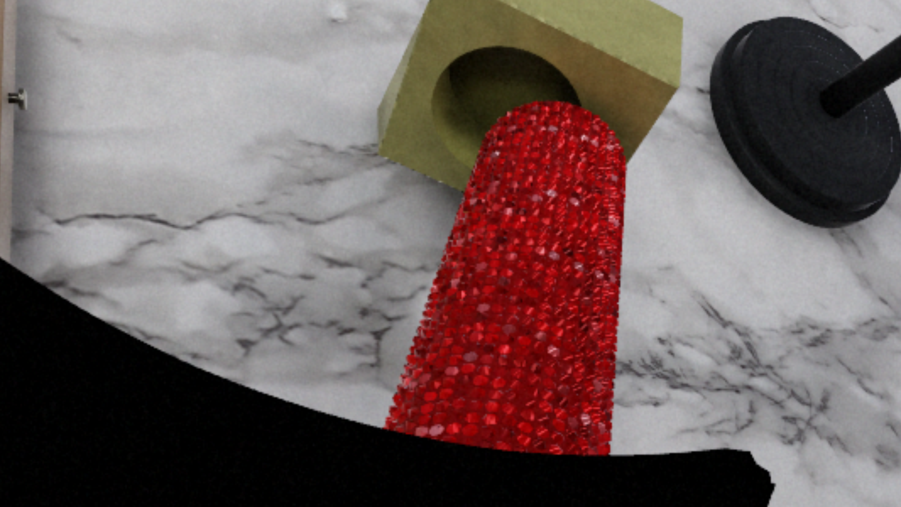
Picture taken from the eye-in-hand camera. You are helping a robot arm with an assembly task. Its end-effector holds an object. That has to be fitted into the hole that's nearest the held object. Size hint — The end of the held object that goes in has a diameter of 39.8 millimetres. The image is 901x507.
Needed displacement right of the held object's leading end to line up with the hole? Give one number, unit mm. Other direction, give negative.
-15.1
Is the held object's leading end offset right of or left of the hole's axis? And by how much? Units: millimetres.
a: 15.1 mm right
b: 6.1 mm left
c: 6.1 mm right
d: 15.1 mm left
a
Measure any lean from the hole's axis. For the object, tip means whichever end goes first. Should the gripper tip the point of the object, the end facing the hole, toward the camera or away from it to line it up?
Toward the camera
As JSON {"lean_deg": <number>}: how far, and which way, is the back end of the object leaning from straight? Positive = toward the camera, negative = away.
{"lean_deg": 5}
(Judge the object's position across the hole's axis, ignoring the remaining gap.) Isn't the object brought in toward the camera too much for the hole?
No
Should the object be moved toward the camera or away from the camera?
toward the camera
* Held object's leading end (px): [553, 162]
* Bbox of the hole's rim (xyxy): [431, 46, 583, 180]
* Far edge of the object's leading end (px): [536, 217]
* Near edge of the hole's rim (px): [523, 49]
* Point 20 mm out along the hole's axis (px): [492, 163]
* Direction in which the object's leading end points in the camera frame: [0.13, -0.67, 0.73]
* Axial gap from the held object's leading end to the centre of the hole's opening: 3.8 mm
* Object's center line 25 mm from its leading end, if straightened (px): [539, 223]
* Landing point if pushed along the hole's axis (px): [555, 154]
